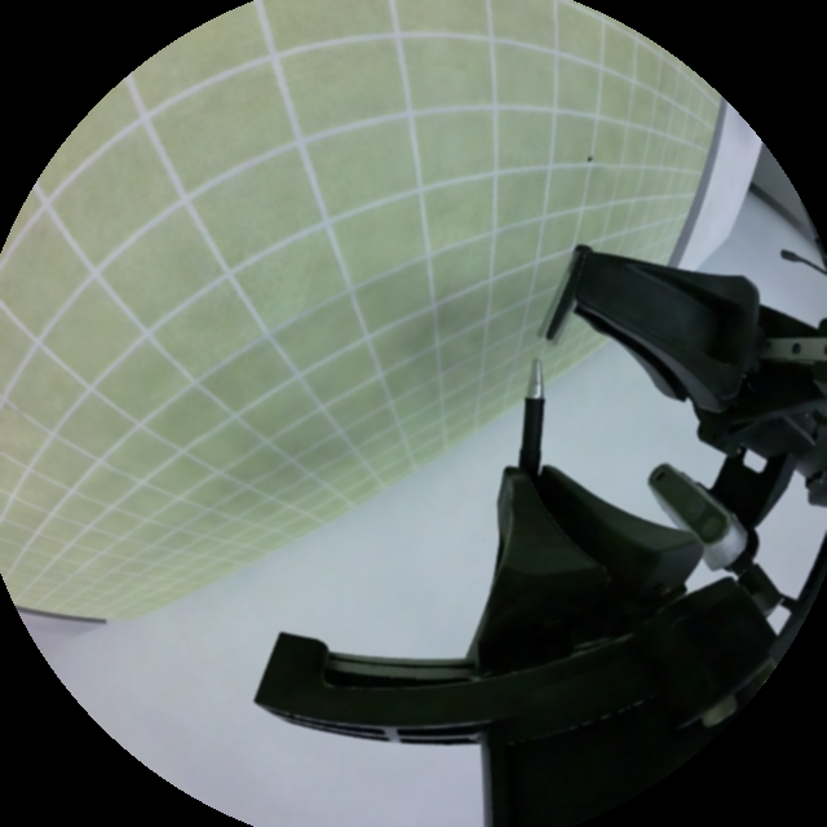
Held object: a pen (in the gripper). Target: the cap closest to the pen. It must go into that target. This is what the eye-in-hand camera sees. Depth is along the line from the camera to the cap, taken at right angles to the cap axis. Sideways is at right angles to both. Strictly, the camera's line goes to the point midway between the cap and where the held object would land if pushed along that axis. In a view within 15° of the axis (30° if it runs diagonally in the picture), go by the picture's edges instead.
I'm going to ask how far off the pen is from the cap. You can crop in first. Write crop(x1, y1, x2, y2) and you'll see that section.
crop(470, 310, 600, 440)
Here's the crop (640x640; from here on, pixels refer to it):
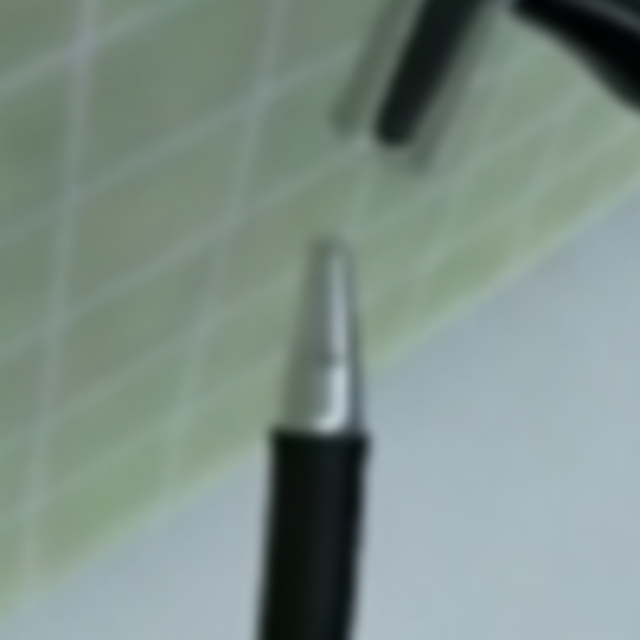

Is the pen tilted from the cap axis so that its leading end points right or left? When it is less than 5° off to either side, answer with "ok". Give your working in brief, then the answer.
Leading end at [327, 238]
20 mm back along its center line: [316, 486]
If it were straight, that would be at [215, 456]
The difference has a component of 102.7 px right
At about 12.23 px/mm, that's 102.7 / 12.23 = 8.4 mm
Its rear end leans asin(8.4 / 20) = 25° that way, so its leading end points left
Final answer: Left

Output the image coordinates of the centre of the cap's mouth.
[375, 152]

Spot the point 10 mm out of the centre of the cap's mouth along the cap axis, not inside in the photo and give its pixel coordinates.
[321, 262]

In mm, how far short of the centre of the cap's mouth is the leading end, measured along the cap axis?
8.0 mm

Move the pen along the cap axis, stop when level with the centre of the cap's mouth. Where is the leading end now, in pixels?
[370, 150]

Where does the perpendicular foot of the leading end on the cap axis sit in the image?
[332, 241]
